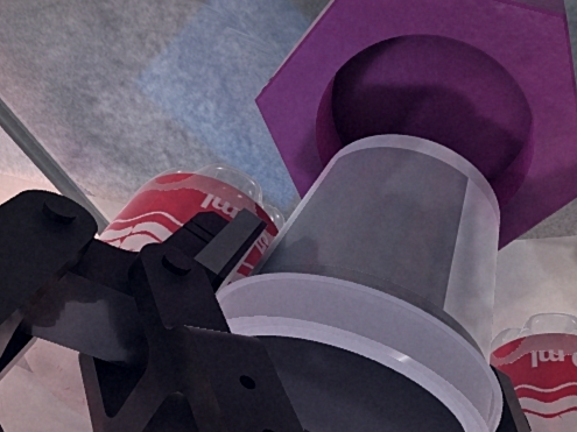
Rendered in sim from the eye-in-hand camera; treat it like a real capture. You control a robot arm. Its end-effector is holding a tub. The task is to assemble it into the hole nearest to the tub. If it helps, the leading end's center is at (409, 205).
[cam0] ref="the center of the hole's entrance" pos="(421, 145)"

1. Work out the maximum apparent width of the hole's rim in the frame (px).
220 px
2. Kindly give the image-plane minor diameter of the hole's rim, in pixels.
197 px
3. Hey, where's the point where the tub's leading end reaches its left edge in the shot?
(325, 180)
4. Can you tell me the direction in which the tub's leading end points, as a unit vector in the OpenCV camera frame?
[0.28, -0.75, 0.60]
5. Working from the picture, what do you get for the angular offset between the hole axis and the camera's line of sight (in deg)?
29°
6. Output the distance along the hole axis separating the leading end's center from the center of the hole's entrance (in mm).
8.6 mm
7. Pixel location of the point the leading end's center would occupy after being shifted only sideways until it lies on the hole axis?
(418, 160)
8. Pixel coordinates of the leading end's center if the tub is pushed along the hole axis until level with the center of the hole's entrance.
(413, 189)
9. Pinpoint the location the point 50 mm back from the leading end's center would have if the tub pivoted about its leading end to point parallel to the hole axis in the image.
(380, 329)
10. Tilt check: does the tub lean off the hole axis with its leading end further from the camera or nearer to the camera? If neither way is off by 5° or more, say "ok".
Nearer
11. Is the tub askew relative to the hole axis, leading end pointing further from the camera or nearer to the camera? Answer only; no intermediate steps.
Nearer
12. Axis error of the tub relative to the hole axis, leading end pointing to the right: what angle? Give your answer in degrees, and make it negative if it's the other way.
5
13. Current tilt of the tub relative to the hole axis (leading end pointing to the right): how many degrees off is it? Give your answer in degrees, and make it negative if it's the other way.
5
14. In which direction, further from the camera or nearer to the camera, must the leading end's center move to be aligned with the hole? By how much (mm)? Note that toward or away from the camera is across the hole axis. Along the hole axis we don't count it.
Nearer, 14.9 mm
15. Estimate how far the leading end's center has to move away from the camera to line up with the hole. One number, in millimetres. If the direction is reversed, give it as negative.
-14.9
